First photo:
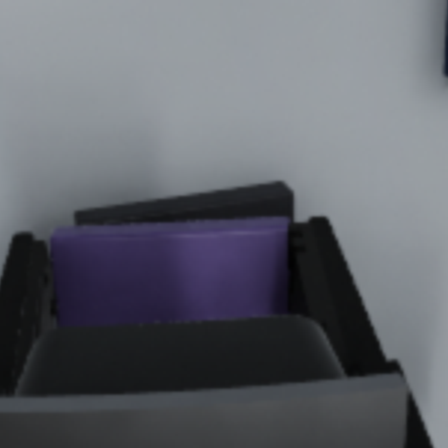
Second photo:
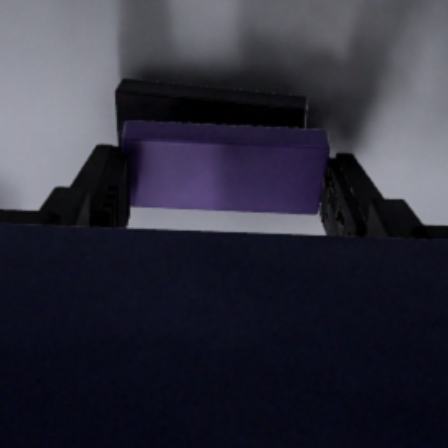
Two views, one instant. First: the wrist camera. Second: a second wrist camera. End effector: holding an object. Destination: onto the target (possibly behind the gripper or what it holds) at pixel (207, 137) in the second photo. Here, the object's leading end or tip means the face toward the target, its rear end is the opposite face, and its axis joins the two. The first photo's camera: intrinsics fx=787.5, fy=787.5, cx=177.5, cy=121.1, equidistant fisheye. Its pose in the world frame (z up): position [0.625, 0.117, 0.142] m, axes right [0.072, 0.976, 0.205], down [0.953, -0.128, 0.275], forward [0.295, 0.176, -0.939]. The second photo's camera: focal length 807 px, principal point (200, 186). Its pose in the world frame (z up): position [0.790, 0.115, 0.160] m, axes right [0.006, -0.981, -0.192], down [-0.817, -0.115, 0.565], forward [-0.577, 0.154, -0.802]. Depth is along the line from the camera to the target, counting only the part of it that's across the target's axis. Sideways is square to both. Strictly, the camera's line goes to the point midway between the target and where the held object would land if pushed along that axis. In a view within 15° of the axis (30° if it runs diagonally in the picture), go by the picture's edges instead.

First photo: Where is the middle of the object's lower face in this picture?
(173, 271)
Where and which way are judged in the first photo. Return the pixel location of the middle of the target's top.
(191, 253)
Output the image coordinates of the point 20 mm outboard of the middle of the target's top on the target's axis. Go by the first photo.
(217, 302)
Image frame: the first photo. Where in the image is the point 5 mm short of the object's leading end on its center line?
(173, 281)
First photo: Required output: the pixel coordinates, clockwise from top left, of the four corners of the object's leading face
(52, 225), (288, 214), (288, 312), (61, 322)
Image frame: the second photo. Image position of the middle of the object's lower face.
(223, 158)
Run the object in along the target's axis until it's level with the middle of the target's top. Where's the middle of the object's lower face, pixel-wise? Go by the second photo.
(229, 142)
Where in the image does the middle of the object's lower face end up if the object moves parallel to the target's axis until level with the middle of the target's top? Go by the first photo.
(165, 254)
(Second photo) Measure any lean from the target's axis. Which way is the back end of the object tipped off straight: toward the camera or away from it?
The back end is tipped away from the camera.
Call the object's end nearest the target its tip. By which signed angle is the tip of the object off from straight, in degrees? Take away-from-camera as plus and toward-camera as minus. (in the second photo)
-4°
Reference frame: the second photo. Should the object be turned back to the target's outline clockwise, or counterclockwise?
counterclockwise
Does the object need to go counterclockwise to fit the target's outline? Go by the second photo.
Yes
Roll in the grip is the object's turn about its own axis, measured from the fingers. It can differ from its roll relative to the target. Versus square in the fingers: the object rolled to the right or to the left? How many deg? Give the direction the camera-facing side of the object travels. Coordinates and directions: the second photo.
1° right
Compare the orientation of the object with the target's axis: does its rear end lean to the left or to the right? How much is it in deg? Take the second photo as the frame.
11° right
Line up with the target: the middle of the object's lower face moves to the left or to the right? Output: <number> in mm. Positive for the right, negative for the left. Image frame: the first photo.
+4.6
